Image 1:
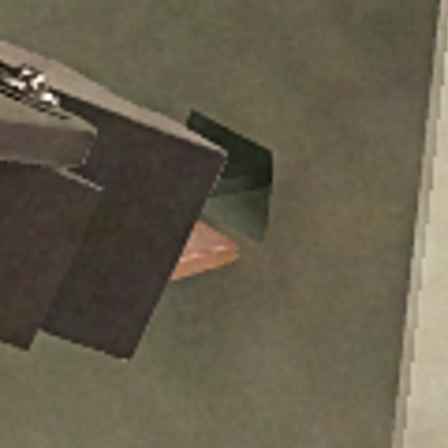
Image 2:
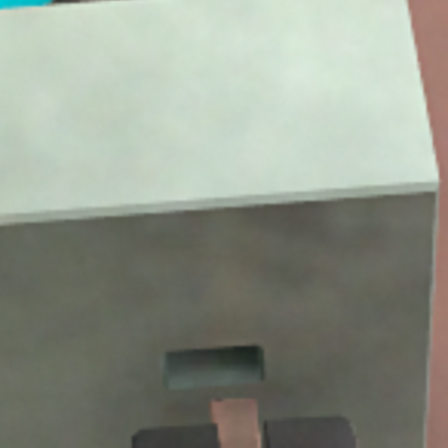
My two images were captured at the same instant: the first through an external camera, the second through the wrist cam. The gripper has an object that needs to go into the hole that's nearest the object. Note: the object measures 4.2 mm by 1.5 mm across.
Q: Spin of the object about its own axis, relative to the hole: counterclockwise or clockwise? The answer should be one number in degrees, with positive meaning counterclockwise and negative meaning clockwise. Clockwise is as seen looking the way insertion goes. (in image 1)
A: -2
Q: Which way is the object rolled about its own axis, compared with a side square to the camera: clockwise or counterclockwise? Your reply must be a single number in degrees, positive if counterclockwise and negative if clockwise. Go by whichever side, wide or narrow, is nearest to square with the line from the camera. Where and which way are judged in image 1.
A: -31
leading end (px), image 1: [219, 241]
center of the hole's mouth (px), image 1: [226, 176]
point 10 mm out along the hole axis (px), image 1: [106, 198]
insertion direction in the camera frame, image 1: [0.78, -0.15, 0.61]
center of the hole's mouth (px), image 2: [212, 367]
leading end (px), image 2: [232, 401]
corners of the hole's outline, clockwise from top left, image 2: [158, 352], [263, 344], [265, 382], [163, 389]
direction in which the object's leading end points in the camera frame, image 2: [-0.04, -0.74, 0.67]
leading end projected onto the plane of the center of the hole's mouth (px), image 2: [231, 387]
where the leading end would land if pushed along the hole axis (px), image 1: [235, 238]
